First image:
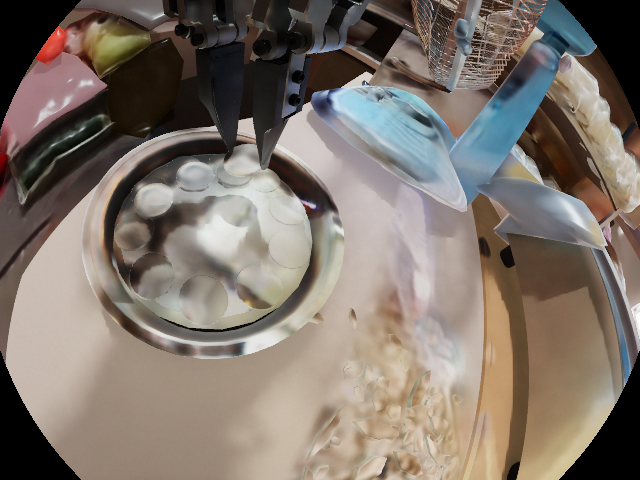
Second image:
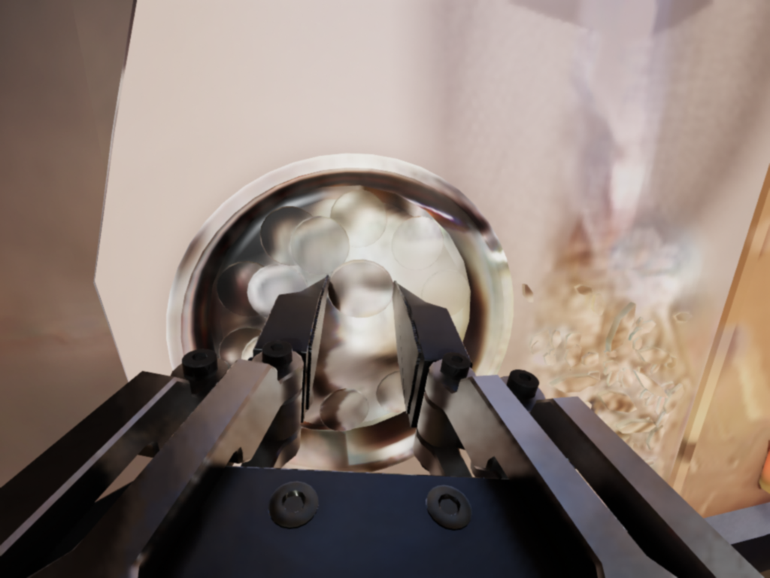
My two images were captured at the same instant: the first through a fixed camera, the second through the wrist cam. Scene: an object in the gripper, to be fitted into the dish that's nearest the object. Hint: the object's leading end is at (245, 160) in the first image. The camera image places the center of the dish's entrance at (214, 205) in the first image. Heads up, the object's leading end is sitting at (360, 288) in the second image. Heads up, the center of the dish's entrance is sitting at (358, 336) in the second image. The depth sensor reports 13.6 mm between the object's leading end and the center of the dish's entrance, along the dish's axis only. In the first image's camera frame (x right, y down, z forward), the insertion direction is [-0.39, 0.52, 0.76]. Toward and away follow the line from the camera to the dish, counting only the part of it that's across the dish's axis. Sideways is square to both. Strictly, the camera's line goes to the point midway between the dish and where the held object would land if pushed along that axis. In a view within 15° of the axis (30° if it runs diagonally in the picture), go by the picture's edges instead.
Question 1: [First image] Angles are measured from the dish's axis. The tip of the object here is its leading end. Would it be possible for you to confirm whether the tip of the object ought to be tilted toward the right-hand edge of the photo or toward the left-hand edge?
It ought to be tilted toward the left-hand edge.
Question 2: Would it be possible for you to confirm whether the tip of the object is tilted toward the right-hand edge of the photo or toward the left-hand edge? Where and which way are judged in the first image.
It is tilted toward the right-hand edge.
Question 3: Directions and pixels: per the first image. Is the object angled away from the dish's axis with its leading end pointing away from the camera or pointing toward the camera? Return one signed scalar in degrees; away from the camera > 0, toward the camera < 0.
6
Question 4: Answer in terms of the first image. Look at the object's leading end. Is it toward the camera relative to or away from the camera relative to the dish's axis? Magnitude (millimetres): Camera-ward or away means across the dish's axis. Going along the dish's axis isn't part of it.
away, 22.4 mm
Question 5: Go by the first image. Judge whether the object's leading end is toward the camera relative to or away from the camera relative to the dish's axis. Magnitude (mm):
away, 22.4 mm
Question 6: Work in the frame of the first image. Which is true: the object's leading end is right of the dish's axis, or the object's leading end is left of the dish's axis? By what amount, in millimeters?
right, 13.2 mm
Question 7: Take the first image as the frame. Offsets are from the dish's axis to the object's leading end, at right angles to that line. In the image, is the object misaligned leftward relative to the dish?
No
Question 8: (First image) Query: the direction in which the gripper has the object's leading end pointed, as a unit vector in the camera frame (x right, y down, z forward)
[-0.14, 0.43, 0.89]
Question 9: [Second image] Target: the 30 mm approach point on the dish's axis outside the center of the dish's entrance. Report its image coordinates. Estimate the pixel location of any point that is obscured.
(371, 371)
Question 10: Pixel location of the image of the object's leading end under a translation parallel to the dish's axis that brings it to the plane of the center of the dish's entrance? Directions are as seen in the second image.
(355, 278)
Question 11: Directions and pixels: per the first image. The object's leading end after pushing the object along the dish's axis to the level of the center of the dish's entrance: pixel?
(241, 178)
